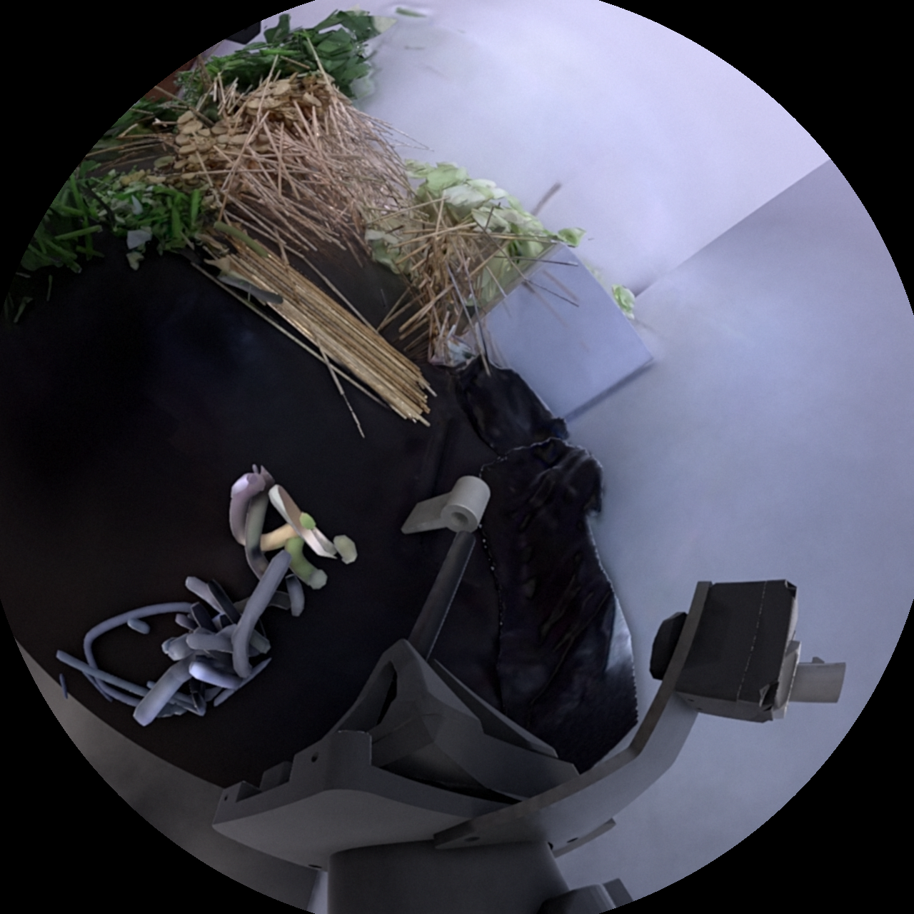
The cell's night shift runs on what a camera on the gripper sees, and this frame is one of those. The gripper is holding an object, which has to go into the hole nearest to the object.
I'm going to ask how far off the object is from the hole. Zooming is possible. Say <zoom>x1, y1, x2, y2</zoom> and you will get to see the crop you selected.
<zoom>440, 490, 540, 590</zoom>
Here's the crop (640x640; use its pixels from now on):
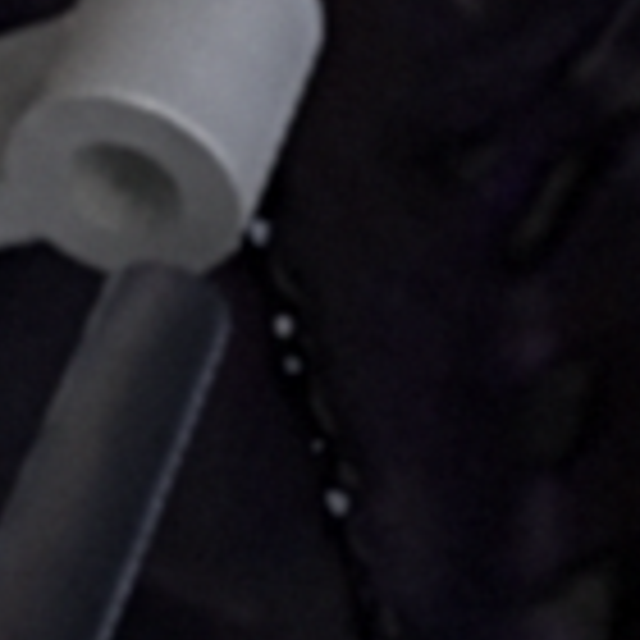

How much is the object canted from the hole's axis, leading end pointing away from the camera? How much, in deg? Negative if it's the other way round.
0

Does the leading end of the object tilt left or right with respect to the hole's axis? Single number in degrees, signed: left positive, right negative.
0

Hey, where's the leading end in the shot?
(168, 305)

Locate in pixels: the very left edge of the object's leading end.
(109, 279)

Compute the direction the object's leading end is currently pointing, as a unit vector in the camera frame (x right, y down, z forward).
[0.31, -0.54, 0.78]

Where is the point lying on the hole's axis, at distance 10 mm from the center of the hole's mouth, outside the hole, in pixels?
(89, 258)

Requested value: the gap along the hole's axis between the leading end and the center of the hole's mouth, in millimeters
11.5 mm

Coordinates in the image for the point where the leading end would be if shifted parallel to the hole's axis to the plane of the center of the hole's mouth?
(202, 225)

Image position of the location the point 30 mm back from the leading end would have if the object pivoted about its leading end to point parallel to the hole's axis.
(64, 543)

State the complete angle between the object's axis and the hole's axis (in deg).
0°
